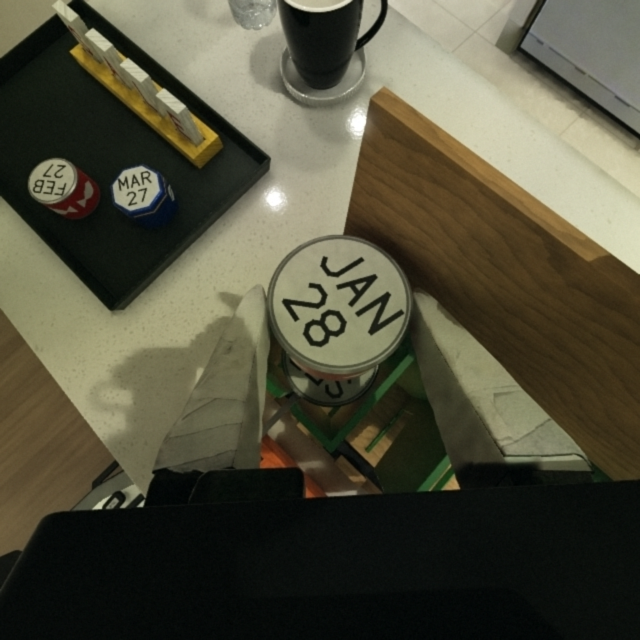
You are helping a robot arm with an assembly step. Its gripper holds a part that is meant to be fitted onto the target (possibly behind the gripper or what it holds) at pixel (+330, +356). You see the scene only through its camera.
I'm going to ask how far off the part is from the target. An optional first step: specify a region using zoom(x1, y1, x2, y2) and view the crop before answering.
zoom(220, 180, 470, 430)
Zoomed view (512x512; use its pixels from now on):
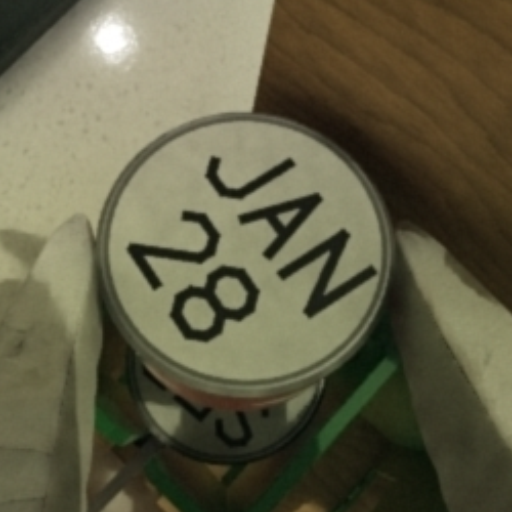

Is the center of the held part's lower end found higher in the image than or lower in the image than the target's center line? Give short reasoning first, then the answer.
Lower end at (237, 294), target at (225, 360)
Gap along the axis ≈ 21.5 mm
Pushed straight on, it lands at (236, 307)
Its miss has a component of 53.6 px up in the image
Scale that way ≈ 3.77 px/mm
Offset = 53.6 / 3.77 = 14.2 mm
Answer: Higher

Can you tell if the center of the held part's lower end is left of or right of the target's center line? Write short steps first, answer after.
Lower end at (237, 294), target at (225, 360)
Gap along the axis ≈ 21.5 mm
Pushed straight on, it lands at (236, 307)
Its miss has a component of 11.0 px right
Scale that way ≈ 3.78 px/mm
Offset = 11.0 / 3.78 = 2.9 mm
Answer: Right

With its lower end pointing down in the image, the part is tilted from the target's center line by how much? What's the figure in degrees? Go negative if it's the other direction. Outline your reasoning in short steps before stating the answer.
Lower end at (237, 294)
30 mm back along its center line: (243, 253)
If it were straight, that would be at (240, 268)
The difference has a component of 14.2 px up in the image
At about 5.23 px/mm, that's 14.2 / 5.23 = 2.7 mm
Its top leans asin(2.7 / 30) = 5° that way, so its lower end points down in the image
Answer: 5
